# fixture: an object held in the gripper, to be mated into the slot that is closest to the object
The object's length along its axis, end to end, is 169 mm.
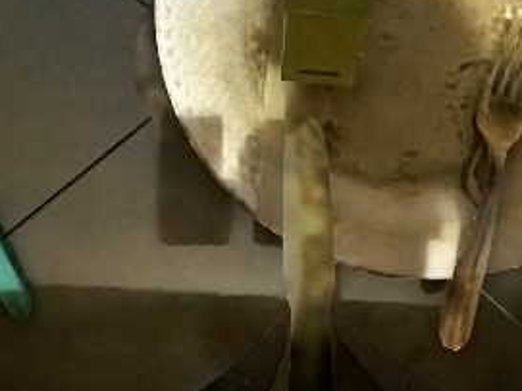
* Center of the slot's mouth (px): [319, 73]
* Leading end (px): [304, 115]
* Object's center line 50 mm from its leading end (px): [305, 213]
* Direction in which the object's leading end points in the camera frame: [0.03, -0.91, 0.41]
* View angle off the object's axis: 41 degrees
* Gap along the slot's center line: 23.8 mm
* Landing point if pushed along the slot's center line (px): [304, 77]
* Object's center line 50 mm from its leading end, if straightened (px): [305, 213]
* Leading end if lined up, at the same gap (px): [320, 111]
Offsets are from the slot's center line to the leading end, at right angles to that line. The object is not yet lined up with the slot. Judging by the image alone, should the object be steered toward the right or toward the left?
Toward the right
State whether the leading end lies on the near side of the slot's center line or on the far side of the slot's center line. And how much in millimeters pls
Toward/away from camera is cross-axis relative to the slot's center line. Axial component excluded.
Far side, 1.5 mm
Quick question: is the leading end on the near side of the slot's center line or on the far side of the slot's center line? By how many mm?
Far side, 1.5 mm
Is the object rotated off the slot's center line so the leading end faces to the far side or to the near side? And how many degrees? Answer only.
0 degrees
